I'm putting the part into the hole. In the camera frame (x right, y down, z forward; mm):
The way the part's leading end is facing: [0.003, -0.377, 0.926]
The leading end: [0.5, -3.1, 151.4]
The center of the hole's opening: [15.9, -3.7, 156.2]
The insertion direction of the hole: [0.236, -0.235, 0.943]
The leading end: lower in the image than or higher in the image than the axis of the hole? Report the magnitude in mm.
higher, 0.5 mm
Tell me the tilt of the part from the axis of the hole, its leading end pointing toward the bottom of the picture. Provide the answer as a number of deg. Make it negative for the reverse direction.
-8
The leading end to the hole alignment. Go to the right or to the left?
right
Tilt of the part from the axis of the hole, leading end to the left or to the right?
left
